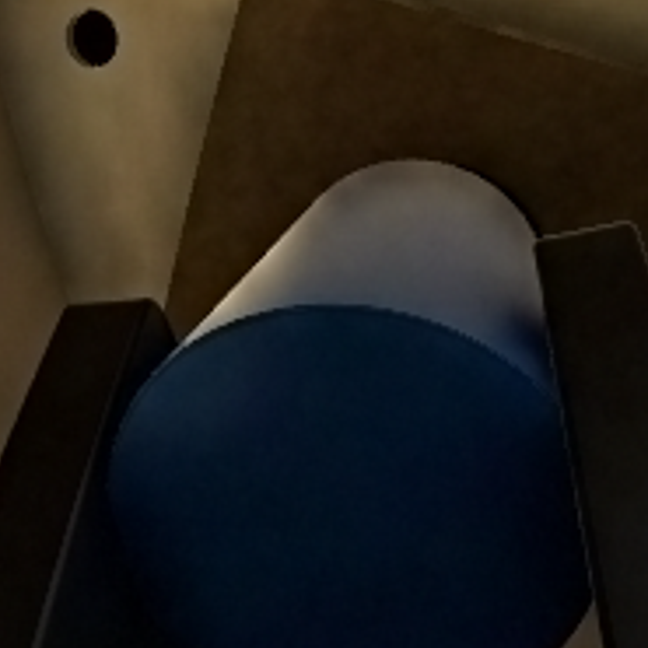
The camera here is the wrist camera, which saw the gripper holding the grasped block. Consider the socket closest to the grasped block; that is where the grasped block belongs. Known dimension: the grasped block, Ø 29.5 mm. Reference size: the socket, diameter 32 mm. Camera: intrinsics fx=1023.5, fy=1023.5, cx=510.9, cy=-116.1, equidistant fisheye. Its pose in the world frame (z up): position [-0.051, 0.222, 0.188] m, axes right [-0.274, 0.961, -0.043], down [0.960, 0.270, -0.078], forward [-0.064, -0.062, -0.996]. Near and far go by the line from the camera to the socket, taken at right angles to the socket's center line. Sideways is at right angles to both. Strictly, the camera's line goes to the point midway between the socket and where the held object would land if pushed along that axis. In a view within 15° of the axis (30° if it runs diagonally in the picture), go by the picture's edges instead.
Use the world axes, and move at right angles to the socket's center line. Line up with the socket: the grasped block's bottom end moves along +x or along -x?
+x
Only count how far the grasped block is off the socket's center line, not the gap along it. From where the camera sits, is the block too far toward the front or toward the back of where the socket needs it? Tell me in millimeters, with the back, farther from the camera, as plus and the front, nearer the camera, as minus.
-6 mm
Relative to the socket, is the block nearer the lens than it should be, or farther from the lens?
Nearer
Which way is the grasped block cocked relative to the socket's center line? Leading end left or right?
left
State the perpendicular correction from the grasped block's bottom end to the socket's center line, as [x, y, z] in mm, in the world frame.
[6.3, 0.7, 0.0]
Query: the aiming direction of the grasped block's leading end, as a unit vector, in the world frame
[0.07, -0.05, -1.00]
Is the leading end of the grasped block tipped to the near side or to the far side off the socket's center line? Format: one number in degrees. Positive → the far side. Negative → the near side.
+4
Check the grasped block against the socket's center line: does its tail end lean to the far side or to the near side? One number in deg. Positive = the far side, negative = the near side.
-4
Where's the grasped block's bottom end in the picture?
(414, 286)
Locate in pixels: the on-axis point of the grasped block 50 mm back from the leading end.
(366, 473)
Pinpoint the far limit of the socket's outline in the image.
(391, 369)
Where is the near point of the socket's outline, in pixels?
(476, 170)
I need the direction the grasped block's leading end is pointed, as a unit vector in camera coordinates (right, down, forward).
[-0.03, 0.13, 0.99]
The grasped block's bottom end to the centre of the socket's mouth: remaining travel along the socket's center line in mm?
25 mm
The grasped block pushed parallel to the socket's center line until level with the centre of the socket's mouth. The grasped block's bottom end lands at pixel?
(439, 230)
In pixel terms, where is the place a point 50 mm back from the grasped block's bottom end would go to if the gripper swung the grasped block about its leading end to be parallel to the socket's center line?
(316, 502)
